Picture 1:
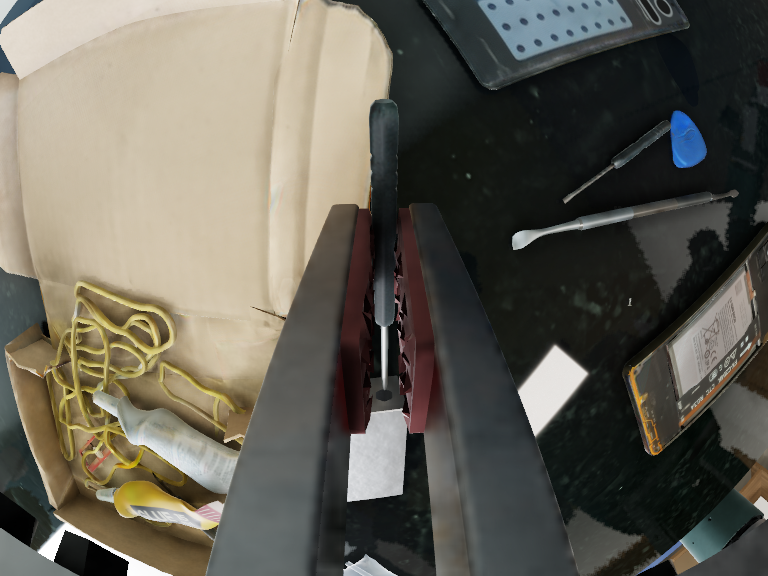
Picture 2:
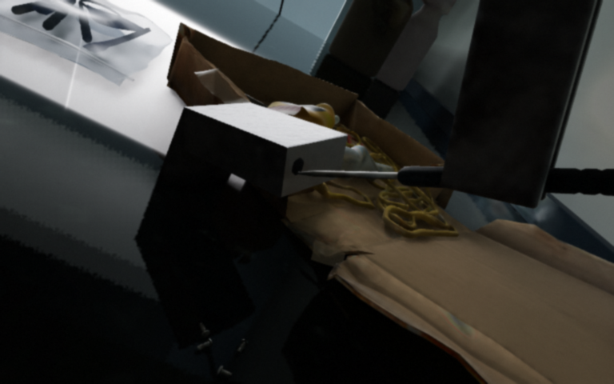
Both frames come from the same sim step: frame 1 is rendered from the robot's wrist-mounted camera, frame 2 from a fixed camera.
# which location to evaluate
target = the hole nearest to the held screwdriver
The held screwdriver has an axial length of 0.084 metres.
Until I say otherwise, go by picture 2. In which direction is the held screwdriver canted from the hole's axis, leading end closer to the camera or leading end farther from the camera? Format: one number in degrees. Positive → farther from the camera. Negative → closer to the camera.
4

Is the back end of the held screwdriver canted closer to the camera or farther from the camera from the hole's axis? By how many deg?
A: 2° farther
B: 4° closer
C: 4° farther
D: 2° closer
B

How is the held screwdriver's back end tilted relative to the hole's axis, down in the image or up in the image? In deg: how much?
up, 17°

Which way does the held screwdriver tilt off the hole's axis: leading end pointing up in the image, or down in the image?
down

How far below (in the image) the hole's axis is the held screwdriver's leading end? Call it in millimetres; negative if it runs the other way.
1.7

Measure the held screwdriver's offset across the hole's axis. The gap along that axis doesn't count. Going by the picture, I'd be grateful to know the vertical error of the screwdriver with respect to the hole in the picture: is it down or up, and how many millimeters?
Down, 1.7 mm

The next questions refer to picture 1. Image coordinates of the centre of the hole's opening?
(384, 395)

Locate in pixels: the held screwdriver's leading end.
(384, 389)

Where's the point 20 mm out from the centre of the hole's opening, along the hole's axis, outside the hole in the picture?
(383, 342)

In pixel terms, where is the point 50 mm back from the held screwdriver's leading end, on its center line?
(383, 264)

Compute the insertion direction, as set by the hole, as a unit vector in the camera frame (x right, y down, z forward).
[0.00, 0.90, 0.44]

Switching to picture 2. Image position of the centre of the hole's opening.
(297, 166)

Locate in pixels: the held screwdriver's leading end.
(298, 173)

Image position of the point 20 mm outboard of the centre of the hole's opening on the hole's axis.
(353, 189)

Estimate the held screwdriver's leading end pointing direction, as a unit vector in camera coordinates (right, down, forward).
[-0.81, -0.05, 0.59]

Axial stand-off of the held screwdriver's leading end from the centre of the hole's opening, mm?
1.0 mm

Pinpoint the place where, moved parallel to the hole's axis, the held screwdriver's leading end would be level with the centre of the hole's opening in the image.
(296, 172)

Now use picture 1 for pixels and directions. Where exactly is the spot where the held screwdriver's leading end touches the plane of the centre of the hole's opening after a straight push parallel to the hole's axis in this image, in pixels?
(384, 391)

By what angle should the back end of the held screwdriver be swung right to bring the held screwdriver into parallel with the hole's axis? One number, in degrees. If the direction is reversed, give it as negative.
0
